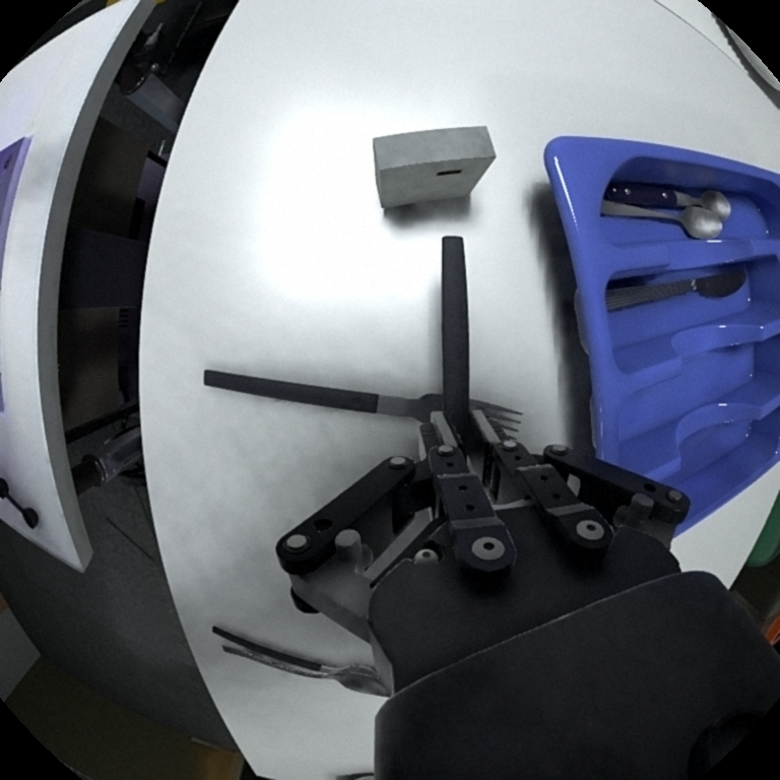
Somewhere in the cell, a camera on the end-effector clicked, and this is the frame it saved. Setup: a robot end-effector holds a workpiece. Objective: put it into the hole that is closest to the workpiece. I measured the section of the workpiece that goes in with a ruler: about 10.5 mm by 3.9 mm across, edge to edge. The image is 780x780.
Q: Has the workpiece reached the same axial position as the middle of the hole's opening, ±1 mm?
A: no
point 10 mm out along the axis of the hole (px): (454, 191)
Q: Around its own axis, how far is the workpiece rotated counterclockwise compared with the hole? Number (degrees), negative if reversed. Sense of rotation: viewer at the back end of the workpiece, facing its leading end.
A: -1
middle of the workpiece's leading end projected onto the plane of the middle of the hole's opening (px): (436, 171)
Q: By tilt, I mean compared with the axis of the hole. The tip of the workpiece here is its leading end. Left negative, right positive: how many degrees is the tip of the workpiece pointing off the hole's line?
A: 10°
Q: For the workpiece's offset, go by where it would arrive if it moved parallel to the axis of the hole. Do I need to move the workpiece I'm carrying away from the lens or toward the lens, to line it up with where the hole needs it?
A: I need to move it away from the lens.
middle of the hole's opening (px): (449, 172)
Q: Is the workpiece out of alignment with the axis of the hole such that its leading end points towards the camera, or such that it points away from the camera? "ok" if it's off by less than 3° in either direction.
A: ok
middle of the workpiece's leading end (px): (452, 236)
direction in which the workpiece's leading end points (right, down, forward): [-0.04, -0.96, -0.27]
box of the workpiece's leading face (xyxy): [441, 235, 463, 236]
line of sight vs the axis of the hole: 68°
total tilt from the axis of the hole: 10°
